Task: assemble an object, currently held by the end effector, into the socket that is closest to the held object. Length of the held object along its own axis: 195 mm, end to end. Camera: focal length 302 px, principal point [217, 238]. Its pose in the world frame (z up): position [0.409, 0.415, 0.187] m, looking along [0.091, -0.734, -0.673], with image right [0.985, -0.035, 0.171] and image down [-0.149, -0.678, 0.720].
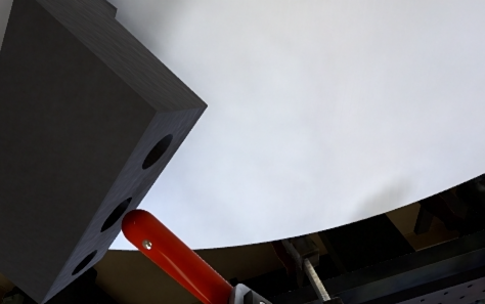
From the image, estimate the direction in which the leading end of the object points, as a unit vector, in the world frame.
[-0.64, 0.54, -0.55]
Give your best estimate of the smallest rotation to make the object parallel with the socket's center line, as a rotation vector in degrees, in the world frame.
[0, 0, 0]
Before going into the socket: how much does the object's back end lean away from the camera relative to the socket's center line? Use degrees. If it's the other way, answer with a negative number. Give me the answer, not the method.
0
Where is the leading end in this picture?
[125, 214]
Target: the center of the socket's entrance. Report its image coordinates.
[116, 214]
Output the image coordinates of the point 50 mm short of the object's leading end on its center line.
[203, 281]
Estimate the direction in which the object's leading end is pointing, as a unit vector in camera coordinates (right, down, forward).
[-0.75, -0.66, -0.09]
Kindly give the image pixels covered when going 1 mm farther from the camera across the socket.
0.5
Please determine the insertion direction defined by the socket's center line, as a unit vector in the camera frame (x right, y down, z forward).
[-0.75, -0.66, -0.08]
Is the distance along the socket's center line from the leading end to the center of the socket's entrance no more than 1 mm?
no
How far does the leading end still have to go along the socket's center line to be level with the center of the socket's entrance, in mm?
2.8 mm
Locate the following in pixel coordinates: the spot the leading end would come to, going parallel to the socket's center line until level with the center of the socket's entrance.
[121, 210]
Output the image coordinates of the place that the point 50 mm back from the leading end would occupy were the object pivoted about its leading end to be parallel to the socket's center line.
[202, 282]
